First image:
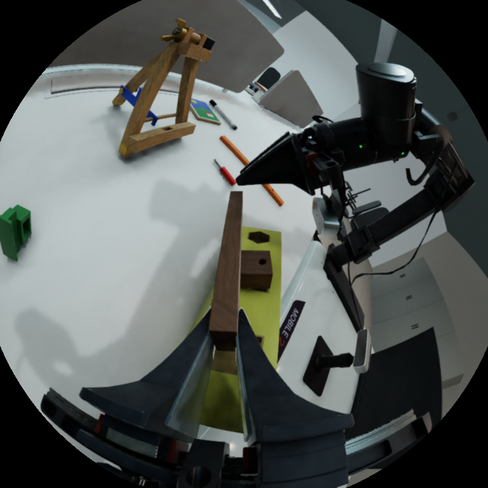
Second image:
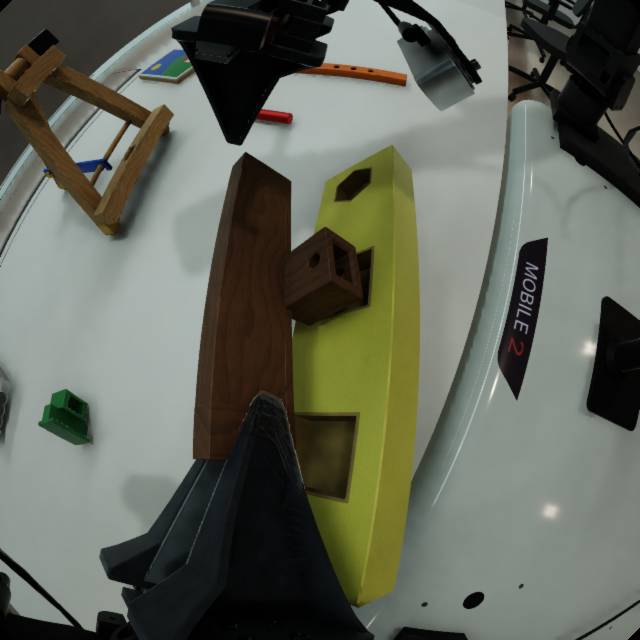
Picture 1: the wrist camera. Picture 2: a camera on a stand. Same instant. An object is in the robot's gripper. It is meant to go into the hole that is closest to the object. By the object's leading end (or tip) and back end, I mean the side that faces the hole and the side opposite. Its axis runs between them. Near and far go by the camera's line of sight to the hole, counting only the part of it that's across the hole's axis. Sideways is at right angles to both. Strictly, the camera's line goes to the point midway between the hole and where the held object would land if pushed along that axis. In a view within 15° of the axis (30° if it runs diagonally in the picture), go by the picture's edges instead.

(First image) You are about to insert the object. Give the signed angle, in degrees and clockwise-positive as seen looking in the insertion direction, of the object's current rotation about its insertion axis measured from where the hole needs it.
-9°
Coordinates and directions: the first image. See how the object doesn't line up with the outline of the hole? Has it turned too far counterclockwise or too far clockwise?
counterclockwise
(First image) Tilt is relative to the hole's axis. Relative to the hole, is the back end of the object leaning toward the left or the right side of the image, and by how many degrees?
Toward the left side, 3 degrees
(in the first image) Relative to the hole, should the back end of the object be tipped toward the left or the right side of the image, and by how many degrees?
Toward the right side, 3 degrees
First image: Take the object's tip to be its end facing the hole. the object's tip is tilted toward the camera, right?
no
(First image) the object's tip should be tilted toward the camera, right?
yes
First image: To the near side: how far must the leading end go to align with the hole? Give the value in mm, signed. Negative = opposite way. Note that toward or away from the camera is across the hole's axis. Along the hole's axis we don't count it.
-4.6
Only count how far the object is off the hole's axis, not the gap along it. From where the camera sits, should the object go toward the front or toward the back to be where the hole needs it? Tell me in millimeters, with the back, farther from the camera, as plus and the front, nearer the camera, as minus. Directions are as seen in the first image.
+4.6 mm
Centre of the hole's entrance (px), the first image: (250, 277)
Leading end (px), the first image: (251, 276)
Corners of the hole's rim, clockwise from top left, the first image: (236, 264), (269, 269), (267, 292), (229, 285)
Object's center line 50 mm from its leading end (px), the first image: (254, 232)
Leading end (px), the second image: (332, 286)
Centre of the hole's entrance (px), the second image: (339, 285)
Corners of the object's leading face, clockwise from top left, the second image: (307, 277), (355, 246), (364, 298), (309, 326)
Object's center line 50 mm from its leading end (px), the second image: (239, 239)
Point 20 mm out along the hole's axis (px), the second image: (311, 263)
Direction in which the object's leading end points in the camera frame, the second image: [0.70, 0.29, 0.65]
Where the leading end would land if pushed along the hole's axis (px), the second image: (340, 292)
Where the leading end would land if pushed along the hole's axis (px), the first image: (251, 280)
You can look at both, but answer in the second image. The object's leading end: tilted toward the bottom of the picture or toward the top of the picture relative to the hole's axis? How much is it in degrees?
Up, 7°
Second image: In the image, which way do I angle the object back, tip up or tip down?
Tip down
